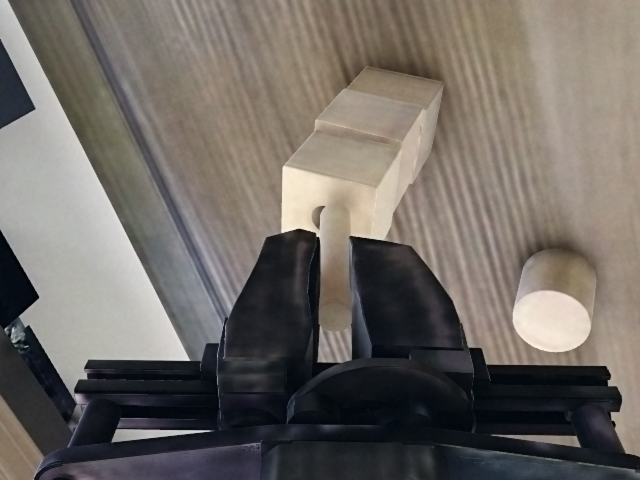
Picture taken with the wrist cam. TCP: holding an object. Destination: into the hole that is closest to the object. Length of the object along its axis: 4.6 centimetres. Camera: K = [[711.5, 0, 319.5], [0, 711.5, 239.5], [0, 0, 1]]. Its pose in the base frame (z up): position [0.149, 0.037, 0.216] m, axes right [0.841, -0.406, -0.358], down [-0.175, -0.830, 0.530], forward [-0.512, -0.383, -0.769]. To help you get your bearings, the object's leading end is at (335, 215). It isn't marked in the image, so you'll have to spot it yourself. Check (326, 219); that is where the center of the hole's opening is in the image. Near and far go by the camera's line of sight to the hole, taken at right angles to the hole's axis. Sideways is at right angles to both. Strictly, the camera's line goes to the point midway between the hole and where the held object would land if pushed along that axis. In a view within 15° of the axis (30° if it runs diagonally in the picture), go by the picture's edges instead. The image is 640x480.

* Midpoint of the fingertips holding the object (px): (335, 276)
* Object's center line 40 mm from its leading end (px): (335, 300)
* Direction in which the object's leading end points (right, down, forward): [0.02, -0.53, 0.85]
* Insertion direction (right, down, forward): [0.36, -0.53, 0.77]
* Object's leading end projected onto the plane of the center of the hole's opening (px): (341, 206)
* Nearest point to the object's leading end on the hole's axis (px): (319, 229)
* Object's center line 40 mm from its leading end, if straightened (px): (278, 299)

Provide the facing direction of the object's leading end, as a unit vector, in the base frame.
[-0.32, 0.11, -0.94]

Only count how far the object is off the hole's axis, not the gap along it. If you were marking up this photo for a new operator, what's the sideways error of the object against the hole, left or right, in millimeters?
Right, 1.6 mm

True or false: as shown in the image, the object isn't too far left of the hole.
True

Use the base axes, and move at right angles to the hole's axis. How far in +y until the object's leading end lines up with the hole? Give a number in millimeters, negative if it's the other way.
-3.1

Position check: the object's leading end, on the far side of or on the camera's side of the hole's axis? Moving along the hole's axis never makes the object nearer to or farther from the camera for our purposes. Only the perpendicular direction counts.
Camera's side

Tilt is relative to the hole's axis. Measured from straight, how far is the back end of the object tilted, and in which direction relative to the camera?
12°, toward the camera

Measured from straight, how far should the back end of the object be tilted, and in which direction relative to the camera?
12°, away from the camera

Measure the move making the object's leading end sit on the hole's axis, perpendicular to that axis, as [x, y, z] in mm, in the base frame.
[-6.9, -3.1, 0.0]

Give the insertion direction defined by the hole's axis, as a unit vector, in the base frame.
[0.00, 0.00, -1.00]

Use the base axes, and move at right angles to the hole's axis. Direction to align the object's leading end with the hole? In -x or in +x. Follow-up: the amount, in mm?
-x, 6.9 mm

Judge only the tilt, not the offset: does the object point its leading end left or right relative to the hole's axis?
Left

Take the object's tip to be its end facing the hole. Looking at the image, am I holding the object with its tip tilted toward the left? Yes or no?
Yes
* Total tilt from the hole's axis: 20°
